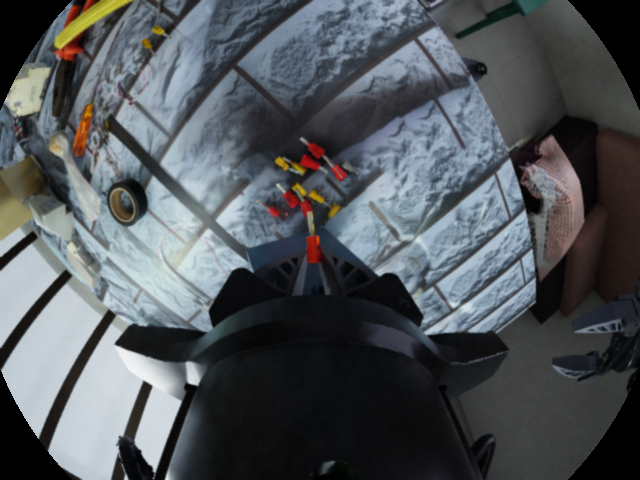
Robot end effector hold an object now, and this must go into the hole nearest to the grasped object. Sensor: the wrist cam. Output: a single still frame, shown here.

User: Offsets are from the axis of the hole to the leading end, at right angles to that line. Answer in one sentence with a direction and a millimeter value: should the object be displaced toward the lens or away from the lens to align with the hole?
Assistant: It should be displaced 2.8 mm away from the lens.
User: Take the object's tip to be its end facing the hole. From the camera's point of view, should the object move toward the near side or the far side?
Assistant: Toward the far side.
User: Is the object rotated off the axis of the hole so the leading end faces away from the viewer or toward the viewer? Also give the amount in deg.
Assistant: 23.7° toward
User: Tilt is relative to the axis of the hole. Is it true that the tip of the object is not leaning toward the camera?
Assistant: No
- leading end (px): (315, 261)
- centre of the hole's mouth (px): (318, 290)
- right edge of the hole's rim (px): (326, 289)
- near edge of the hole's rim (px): (318, 295)
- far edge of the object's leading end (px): (314, 259)
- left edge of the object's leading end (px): (306, 262)
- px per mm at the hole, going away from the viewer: 0.9
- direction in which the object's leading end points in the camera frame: [0.09, 0.99, 0.10]
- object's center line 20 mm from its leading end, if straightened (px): (312, 234)
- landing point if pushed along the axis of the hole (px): (318, 293)
